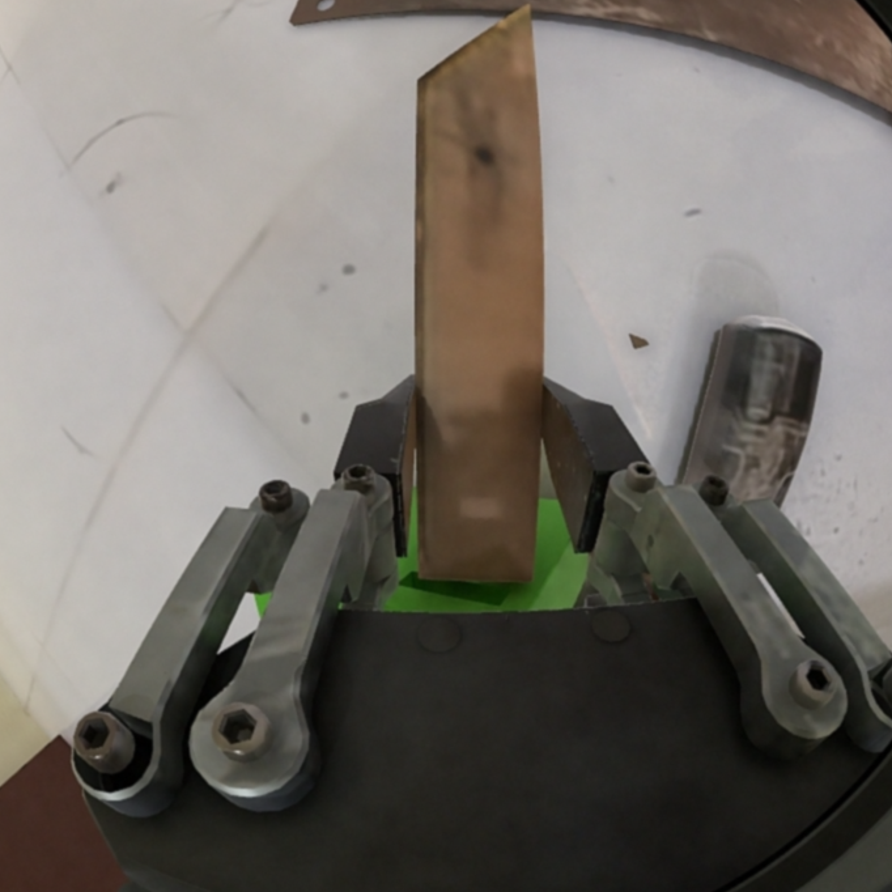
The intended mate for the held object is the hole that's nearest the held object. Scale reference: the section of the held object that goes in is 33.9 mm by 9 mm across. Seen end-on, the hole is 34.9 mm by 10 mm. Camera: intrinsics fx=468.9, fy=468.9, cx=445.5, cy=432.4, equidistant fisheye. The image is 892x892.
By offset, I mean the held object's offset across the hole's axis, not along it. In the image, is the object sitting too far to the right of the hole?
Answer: Yes
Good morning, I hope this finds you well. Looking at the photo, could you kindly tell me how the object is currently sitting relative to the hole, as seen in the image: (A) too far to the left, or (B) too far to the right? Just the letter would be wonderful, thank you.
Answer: B
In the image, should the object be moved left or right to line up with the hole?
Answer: Left
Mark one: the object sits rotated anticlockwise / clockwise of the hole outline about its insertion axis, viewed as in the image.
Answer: anticlockwise
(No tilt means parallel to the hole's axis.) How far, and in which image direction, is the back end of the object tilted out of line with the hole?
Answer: 4° to the right
